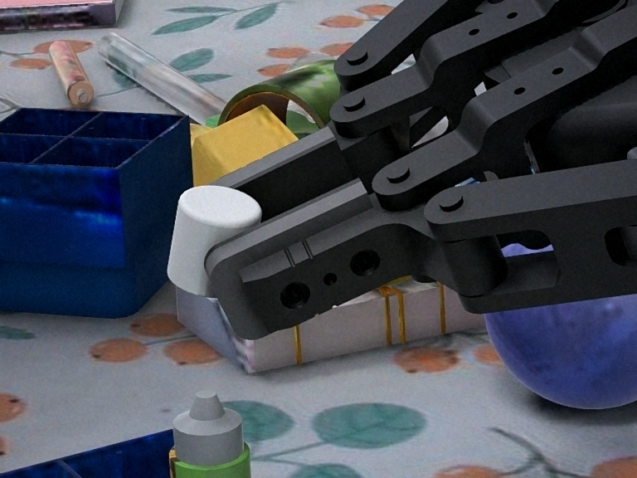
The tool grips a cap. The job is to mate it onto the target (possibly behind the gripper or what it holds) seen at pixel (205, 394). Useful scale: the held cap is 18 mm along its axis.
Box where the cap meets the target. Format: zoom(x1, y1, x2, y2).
zoom(100, 150, 420, 470)
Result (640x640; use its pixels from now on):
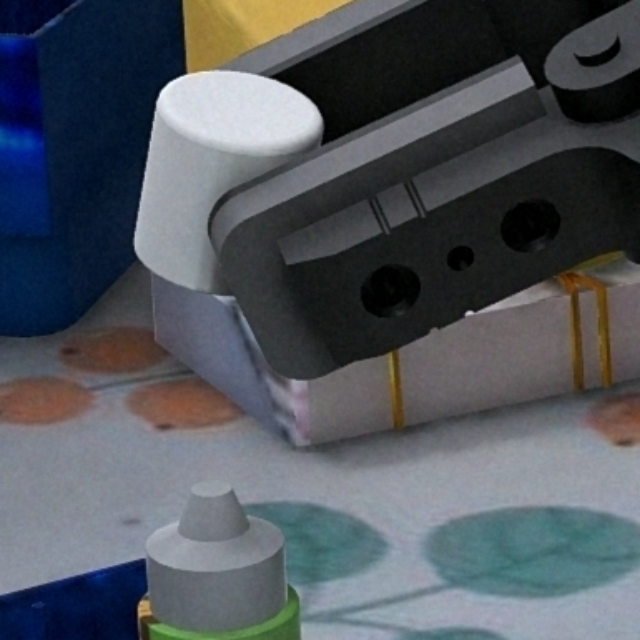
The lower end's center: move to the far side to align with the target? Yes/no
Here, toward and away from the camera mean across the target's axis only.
No
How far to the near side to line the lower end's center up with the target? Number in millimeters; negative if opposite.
2.5
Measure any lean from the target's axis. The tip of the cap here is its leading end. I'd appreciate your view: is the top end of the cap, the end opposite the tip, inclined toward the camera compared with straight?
Yes
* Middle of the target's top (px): (211, 488)
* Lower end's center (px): (215, 256)
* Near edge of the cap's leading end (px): (215, 296)
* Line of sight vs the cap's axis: 62°
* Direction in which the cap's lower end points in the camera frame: [-0.17, 0.88, 0.45]
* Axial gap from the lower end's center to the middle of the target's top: 26.0 mm
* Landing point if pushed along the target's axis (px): (229, 477)
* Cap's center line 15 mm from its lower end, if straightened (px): (207, 124)
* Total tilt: 14°
